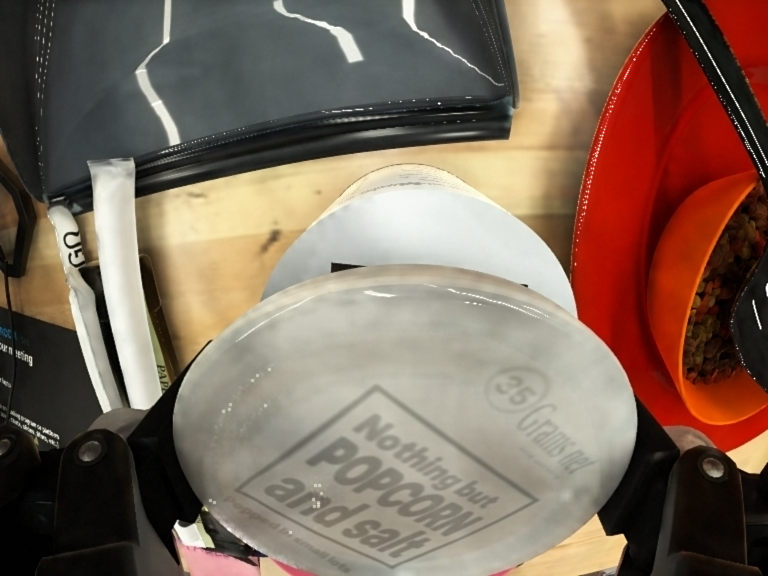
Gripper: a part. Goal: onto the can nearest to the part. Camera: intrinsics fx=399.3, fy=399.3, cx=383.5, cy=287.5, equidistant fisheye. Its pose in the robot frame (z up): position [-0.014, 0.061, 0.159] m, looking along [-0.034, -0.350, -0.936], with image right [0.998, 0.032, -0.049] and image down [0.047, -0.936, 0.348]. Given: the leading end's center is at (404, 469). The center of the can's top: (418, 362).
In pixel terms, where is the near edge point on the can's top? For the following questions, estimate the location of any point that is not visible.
(413, 188)

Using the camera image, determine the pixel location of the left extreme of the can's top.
(256, 362)

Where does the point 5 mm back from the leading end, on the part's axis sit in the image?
(404, 492)

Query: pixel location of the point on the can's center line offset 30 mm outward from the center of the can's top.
(422, 459)

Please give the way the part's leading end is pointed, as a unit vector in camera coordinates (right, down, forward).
[0.04, -0.43, 0.90]

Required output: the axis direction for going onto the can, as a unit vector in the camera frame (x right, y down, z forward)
[0.05, -0.35, 0.94]

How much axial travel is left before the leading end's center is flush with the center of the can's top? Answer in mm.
26.0 mm

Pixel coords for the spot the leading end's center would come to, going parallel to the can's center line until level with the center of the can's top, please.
(405, 387)

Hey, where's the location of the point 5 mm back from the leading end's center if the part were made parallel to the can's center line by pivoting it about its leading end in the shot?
(403, 490)

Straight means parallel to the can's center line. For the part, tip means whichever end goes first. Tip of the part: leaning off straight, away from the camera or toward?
Toward

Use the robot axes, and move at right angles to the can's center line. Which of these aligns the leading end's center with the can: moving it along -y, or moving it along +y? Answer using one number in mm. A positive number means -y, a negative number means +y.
-6.9

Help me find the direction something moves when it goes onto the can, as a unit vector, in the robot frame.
[0.00, 0.00, -1.00]

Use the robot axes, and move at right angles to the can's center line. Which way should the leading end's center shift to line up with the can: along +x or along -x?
+x

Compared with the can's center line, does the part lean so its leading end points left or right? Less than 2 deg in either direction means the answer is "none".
none

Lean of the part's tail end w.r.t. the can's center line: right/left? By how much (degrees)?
0 deg

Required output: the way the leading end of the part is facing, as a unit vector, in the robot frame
[-0.01, 0.09, -1.00]

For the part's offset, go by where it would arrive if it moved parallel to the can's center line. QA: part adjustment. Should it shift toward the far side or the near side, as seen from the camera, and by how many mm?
Near side, 6.6 mm

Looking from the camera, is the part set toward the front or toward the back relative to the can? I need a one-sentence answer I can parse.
It is set toward the back.

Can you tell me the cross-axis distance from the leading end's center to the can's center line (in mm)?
7.3 mm
